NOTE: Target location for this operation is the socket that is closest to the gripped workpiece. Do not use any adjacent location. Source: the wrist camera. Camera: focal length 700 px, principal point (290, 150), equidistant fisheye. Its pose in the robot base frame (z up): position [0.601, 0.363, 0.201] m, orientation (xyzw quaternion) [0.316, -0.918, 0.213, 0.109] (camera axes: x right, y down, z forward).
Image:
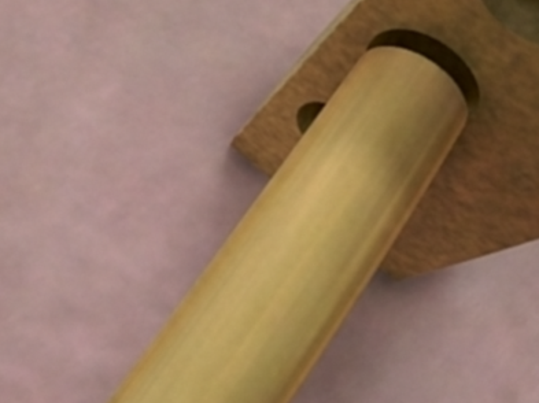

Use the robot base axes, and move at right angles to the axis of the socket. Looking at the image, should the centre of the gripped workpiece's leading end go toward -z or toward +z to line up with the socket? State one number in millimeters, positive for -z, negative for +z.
0.0

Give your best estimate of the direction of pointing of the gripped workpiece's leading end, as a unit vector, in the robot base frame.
[0.02, -1.00, 0.08]

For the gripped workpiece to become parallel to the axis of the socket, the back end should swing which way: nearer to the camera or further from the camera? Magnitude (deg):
nearer, 5°

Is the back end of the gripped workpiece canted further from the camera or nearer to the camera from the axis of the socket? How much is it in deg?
further, 5°

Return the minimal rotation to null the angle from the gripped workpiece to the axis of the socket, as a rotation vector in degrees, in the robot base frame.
[5, 0, -1]
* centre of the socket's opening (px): (421, 79)
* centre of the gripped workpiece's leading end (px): (414, 89)
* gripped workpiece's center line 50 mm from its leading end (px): (280, 287)
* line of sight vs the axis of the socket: 52°
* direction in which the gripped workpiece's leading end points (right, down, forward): [0.55, -0.74, 0.38]
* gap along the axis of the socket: 3.2 mm
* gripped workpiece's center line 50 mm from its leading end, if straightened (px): (283, 282)
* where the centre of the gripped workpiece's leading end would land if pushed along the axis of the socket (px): (420, 78)
